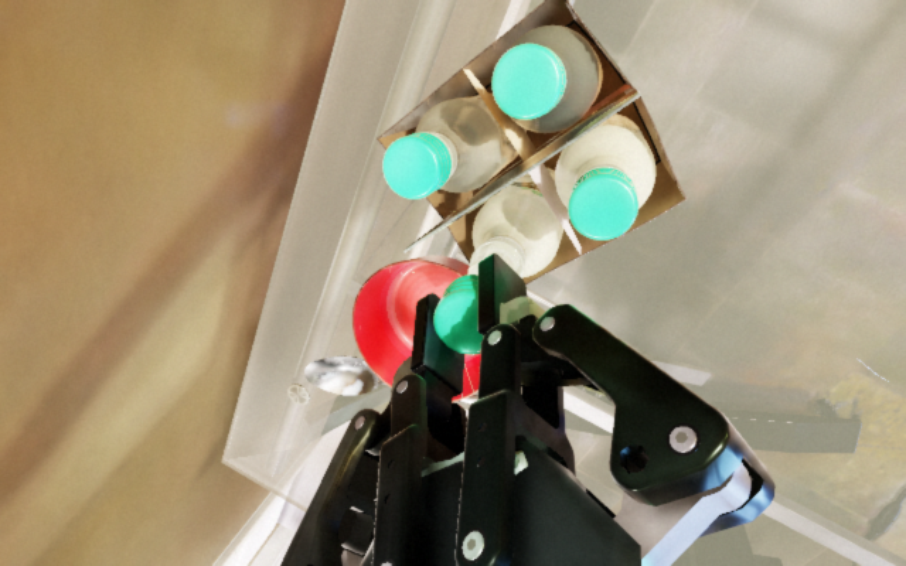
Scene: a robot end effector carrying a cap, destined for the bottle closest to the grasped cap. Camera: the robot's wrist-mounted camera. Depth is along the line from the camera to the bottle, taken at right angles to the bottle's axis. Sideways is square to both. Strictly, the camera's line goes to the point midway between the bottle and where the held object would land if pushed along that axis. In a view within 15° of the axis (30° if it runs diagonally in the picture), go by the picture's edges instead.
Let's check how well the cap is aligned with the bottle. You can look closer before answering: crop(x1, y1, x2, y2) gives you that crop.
crop(410, 240, 560, 390)
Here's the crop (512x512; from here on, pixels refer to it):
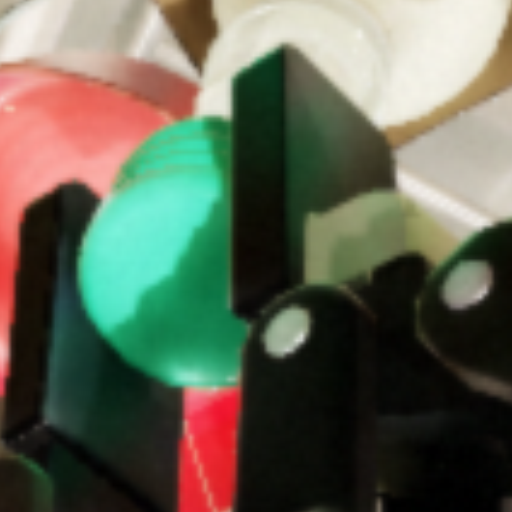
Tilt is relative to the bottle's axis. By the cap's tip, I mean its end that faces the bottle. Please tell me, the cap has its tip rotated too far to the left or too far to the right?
Too far to the left.
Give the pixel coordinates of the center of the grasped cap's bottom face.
[223, 216]
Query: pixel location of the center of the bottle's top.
[267, 137]
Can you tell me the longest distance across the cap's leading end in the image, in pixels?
227 px
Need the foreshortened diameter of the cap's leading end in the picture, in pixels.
197 px
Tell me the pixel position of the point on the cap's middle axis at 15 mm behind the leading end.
[197, 281]
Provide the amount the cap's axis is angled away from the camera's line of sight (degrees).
29°
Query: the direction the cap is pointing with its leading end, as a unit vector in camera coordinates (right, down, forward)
[0.23, -0.42, 0.88]
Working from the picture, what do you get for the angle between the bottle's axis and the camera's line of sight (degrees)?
25°
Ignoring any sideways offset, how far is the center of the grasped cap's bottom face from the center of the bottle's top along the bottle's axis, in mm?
24.5 mm
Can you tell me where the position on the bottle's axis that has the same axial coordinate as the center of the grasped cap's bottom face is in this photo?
[220, 217]
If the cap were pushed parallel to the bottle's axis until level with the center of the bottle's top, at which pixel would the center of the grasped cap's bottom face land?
[270, 136]
